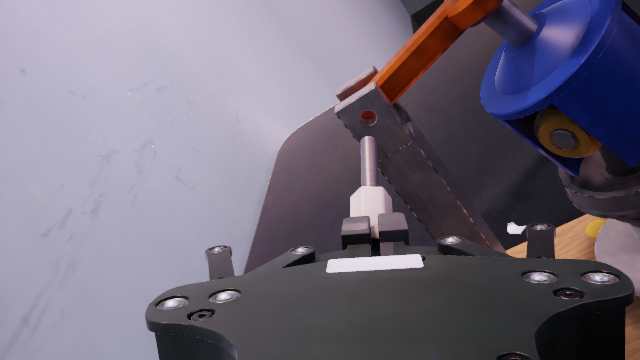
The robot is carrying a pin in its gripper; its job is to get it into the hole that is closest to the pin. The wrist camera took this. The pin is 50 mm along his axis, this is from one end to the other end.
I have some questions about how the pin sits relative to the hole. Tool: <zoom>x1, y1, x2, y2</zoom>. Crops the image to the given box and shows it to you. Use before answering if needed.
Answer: <zoom>320, 80, 430, 190</zoom>
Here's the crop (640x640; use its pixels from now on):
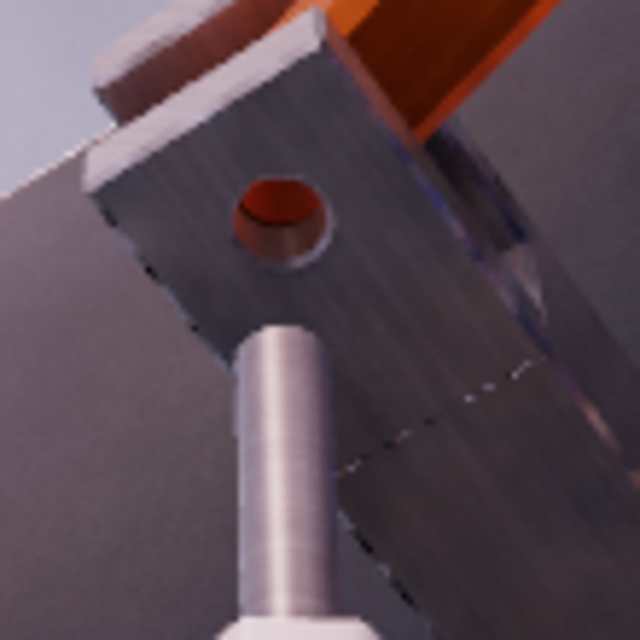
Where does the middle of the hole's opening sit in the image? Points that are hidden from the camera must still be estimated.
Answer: (280, 221)
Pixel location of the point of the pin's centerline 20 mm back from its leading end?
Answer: (290, 580)
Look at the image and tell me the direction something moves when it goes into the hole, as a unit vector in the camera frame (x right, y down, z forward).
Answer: [0.06, -0.56, 0.83]
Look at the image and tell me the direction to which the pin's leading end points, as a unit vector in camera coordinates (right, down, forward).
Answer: [0.04, -0.74, 0.67]
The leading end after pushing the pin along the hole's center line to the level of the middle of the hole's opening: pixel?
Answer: (278, 219)
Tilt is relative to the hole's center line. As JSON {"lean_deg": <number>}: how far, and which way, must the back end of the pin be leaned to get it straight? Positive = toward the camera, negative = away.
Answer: {"lean_deg": 14.1}
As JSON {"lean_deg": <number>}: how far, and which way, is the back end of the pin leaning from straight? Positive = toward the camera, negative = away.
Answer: {"lean_deg": -14.1}
